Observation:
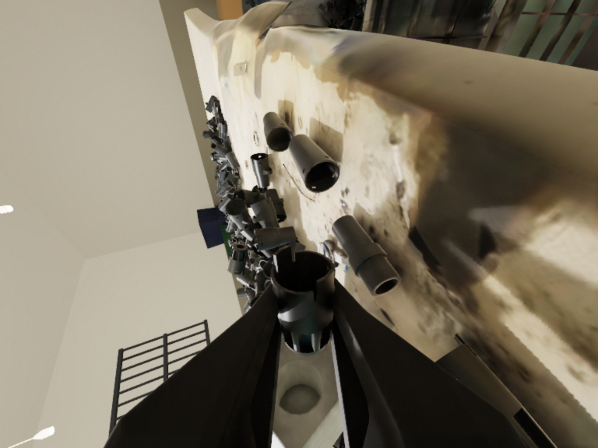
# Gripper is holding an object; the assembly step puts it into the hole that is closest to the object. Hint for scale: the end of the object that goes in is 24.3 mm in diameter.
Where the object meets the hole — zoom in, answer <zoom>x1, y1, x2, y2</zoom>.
<zoom>170, 178, 440, 448</zoom>
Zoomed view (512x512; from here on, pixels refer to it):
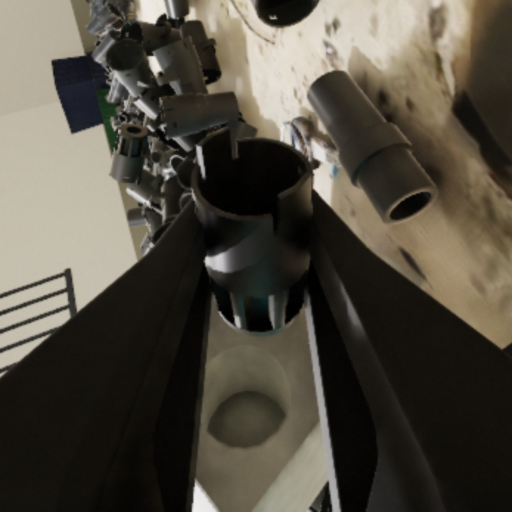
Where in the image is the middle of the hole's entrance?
[243, 392]
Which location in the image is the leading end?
[259, 294]
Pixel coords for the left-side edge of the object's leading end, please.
[215, 299]
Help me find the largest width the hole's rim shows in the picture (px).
103 px
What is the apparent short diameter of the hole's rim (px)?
94 px
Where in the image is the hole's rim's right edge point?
[289, 386]
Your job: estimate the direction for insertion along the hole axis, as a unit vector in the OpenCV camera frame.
[0.06, 0.86, 0.51]
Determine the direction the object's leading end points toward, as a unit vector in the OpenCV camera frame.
[0.06, 0.86, 0.51]
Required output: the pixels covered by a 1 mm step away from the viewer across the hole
4.0
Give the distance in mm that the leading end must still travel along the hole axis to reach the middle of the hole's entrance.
33 mm
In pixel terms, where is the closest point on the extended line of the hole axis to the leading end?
[234, 318]
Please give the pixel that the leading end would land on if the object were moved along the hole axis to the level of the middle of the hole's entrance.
[265, 368]
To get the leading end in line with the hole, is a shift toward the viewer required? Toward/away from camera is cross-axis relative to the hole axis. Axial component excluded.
yes
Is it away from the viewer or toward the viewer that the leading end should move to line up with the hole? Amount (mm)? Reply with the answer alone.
toward, 5 mm
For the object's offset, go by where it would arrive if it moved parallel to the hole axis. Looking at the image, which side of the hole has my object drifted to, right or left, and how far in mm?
Right, 7 mm
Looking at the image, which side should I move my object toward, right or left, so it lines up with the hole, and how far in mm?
Left, 7 mm
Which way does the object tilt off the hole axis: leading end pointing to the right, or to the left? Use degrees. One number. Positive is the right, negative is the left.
0
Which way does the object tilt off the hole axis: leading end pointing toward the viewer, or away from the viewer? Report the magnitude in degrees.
0°
